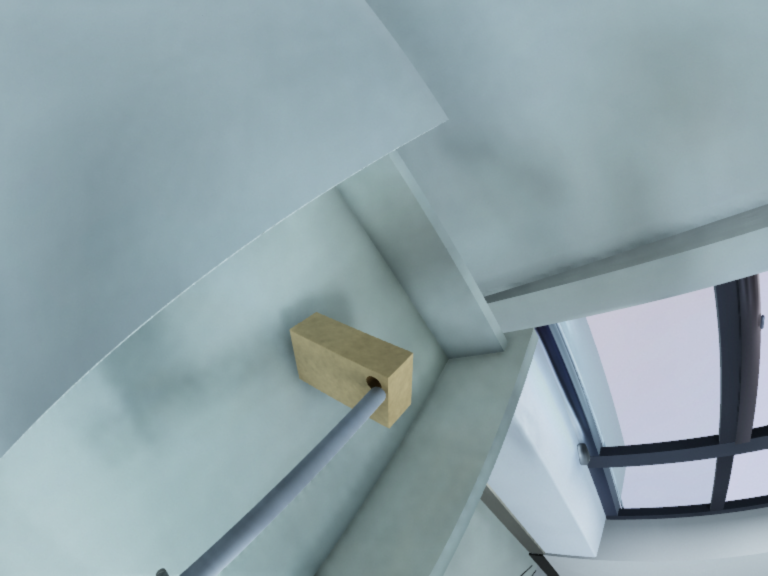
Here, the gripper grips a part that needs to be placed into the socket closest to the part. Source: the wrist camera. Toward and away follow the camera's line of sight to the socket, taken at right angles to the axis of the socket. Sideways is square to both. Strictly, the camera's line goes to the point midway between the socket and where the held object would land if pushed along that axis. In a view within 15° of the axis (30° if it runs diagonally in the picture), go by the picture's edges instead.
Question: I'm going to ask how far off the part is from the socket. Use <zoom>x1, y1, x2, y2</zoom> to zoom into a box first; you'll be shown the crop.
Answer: <zoom>330, 350, 430, 450</zoom>
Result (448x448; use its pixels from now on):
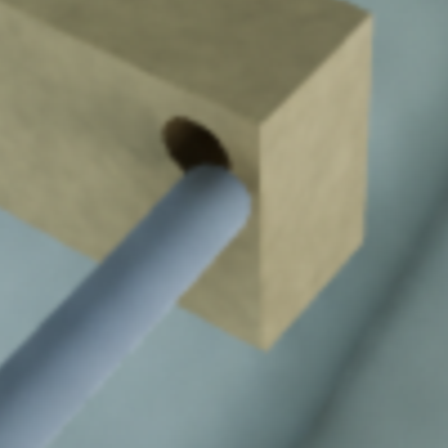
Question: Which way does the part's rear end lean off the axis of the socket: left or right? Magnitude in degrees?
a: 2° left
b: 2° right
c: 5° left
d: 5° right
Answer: b
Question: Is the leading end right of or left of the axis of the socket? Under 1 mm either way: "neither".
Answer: Right
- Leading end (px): (222, 189)
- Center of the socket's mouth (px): (196, 151)
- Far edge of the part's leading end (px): (206, 205)
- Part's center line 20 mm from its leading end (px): (146, 273)
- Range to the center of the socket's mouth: 24.5 cm
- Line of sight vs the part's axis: 51°
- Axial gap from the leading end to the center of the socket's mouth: 1.7 mm
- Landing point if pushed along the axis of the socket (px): (229, 183)
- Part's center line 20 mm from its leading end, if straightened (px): (138, 274)
